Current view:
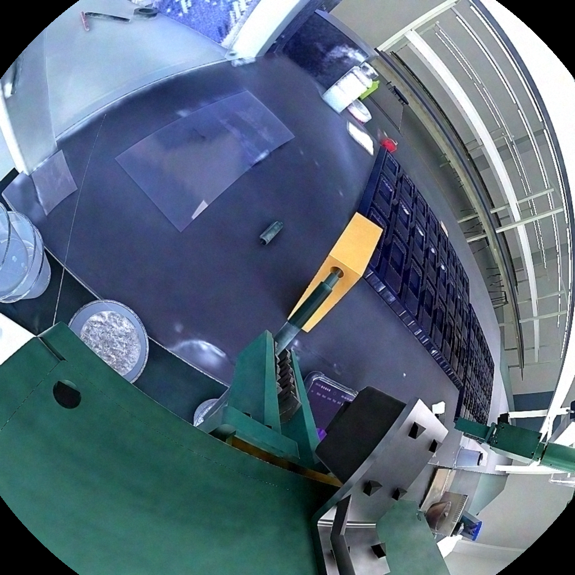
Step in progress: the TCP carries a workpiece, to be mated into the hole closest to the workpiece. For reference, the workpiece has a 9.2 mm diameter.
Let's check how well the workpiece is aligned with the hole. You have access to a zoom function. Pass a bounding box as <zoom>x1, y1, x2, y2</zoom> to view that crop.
<zoom>300, 230, 400, 330</zoom>
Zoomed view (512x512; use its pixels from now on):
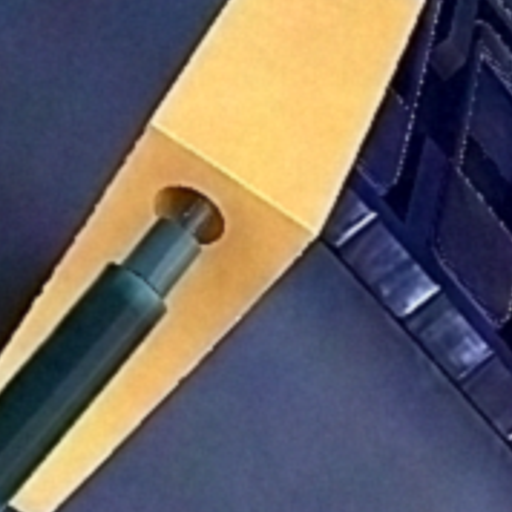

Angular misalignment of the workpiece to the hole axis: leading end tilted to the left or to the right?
right

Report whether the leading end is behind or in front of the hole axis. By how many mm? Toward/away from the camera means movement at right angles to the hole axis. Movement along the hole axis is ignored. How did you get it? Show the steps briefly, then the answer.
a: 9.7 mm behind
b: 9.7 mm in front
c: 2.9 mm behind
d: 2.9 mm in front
Leading end at (206, 202), hole at (188, 215)
Gap along the axis ≈ 5.1 mm
Pushed straight in, it lands at (222, 175)
Its miss has a component of 51.2 px toward the viewer
Scale that way ≈ 5.26 px/mm
Offset = 51.2 / 5.26 = 9.7 mm
So: b

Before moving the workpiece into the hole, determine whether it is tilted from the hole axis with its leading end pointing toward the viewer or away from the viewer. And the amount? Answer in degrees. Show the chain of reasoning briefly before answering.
If it were straight, the workpiece would be seen about 48° from end-on
It's seen about 70° from end-on
Its back end leans 70 - 48 = 22° away from the viewer, so its leading end points toward the viewer
So: 22 degrees toward

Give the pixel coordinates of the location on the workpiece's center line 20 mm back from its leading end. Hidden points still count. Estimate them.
(104, 326)

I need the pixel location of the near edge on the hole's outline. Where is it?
(201, 192)

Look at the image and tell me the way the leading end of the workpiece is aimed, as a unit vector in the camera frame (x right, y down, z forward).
[0.65, -0.74, 0.16]
